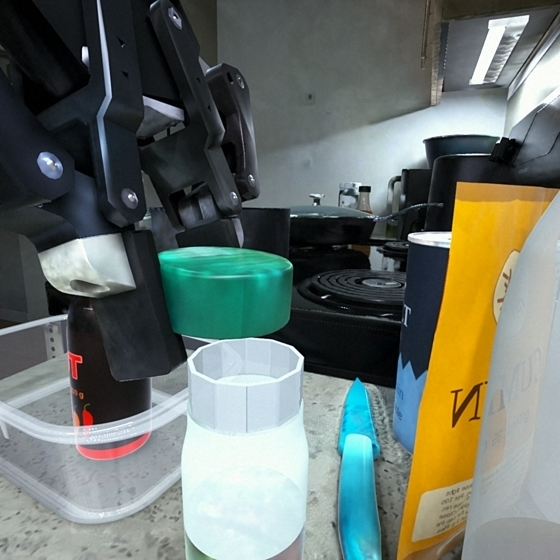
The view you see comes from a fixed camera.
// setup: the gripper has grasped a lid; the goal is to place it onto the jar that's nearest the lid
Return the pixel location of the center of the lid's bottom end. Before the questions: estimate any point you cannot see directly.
(222, 313)

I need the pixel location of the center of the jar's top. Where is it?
(246, 358)

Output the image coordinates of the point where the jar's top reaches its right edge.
(303, 356)

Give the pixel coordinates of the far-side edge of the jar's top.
(244, 337)

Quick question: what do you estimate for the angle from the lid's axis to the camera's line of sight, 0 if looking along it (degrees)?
71

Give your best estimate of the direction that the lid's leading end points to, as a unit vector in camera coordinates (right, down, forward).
[-0.08, 0.97, 0.23]

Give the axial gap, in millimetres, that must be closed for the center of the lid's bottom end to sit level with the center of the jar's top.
14 mm

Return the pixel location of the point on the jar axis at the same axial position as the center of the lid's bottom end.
(246, 315)

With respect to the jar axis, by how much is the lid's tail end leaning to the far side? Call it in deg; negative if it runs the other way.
-2

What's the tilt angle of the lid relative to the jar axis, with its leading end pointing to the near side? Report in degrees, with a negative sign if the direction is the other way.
-2

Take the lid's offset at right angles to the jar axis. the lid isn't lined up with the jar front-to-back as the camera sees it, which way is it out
back, away from the camera

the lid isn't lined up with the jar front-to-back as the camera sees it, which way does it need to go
forward, toward the camera

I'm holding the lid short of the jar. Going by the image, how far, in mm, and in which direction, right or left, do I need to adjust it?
7 mm, right

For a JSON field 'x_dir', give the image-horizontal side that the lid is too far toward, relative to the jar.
left
